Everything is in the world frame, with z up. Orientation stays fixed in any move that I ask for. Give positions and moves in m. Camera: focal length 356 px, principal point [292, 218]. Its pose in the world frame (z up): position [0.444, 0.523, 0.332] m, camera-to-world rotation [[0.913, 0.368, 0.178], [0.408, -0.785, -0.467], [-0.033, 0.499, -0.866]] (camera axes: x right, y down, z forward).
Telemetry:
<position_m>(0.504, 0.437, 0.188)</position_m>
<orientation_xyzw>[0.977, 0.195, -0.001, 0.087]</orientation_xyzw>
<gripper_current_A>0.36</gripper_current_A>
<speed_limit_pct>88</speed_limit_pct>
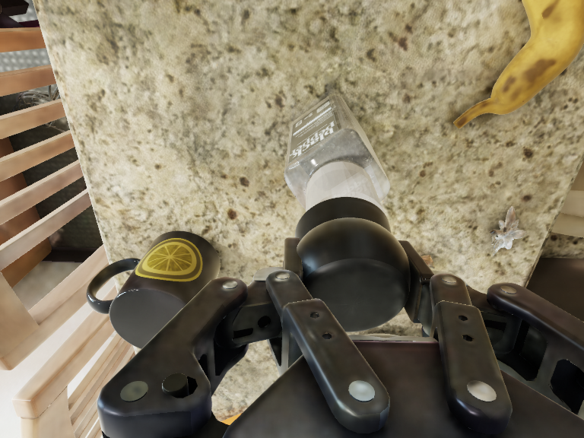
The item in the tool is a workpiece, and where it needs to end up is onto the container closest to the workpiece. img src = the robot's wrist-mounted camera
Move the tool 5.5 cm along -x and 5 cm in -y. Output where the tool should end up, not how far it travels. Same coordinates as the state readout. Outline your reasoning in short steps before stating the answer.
Now at (0.504, 0.437, 0.188)
Move by (-0.055, -0.050, 0.000)
x: 0.504 - 0.055 = 0.449
y: 0.437 - 0.050 = 0.387
z: 0.188 + 0.000 = 0.188
Final answer: (0.449, 0.387, 0.188)
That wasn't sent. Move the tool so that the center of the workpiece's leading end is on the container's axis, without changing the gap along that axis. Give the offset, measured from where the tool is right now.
(0.002, 0.002, 0.000)
